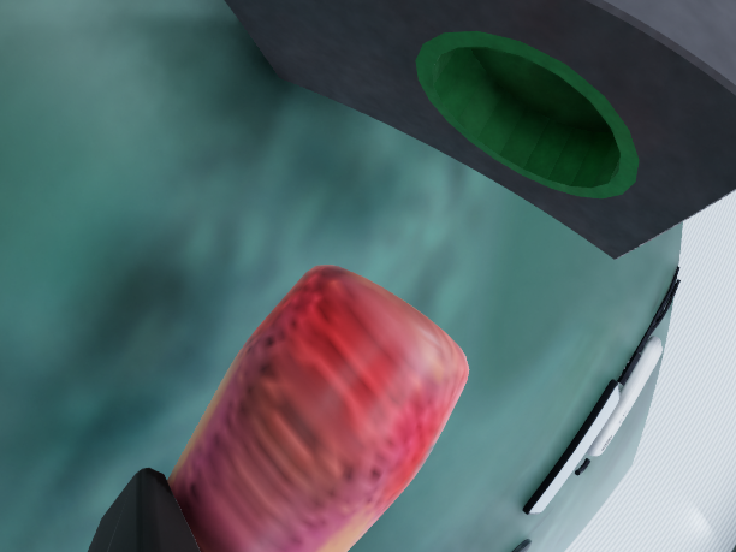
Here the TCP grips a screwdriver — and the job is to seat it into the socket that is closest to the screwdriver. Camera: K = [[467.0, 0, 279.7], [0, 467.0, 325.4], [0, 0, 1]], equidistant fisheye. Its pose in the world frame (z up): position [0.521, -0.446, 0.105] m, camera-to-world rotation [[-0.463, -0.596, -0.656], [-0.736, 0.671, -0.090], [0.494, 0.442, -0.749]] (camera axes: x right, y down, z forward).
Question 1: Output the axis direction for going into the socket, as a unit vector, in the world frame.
[0.35, -0.94, 0.00]
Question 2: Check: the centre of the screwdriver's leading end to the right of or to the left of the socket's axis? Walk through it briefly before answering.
Leading end at (396, 310), socket at (523, 122)
Gap along the axis ≈ 34.3 mm
Pushed straight in, it lands at (512, 115)
Its miss has a component of 12.7 px to the left
Scale that way ≈ 6.77 px/mm
Offset = 12.7 / 6.77 = 1.9 mm
So: left
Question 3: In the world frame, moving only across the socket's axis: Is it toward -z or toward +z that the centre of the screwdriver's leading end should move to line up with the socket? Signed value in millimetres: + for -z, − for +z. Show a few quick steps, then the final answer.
Move to the right ≈ 1.9 mm, along [-0.57, -0.21, 0.79]
Move away from the viewer ≈ 0.2 mm, along [-0.74, -0.28, -0.61]
z: 1.9 × 0.79 + 0.2 × -0.61 = 1.4 mm
So: -1.4
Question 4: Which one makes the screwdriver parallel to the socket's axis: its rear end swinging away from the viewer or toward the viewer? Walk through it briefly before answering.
Leading end at (396, 310)
30 mm back along its center line: (274, 486)
If it were straight, that would be at (281, 479)
The difference has a component of 11.0 px toward the viewer
At about 2.83 px/mm, that's 11.0 / 2.83 = 3.9 mm
Its rear end leans asin(3.9 / 30) = 7° that way, so its leading end points away from the viewer
So: away
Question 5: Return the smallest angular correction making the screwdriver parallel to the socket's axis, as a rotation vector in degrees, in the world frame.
[-4, -2, 6]
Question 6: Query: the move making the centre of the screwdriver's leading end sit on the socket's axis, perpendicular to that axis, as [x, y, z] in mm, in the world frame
[-1.2, -0.4, 1.4]
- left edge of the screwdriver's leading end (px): (320, 261)
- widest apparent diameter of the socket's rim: 213 px
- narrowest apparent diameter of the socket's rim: 98 px
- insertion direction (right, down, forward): [0.53, -0.84, -0.14]
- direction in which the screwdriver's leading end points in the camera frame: [0.56, -0.83, -0.02]
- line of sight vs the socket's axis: 61°
